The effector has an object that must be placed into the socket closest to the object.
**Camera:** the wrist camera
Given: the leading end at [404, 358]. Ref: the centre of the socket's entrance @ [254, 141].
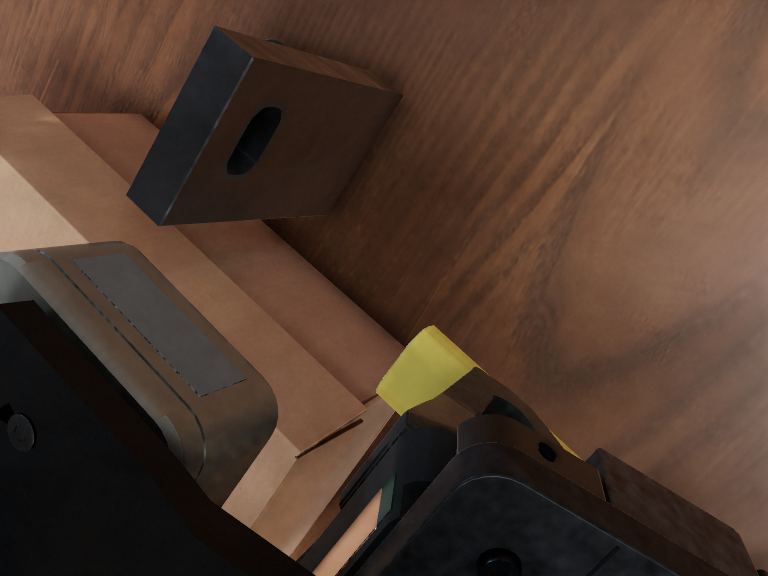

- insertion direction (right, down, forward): [-0.72, -0.64, 0.27]
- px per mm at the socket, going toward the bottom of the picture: 3.1
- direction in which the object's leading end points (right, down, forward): [-0.72, -0.64, 0.28]
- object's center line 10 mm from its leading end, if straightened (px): [431, 383]
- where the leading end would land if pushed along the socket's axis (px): [192, 165]

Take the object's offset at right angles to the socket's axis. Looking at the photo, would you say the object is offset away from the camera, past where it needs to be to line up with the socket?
No
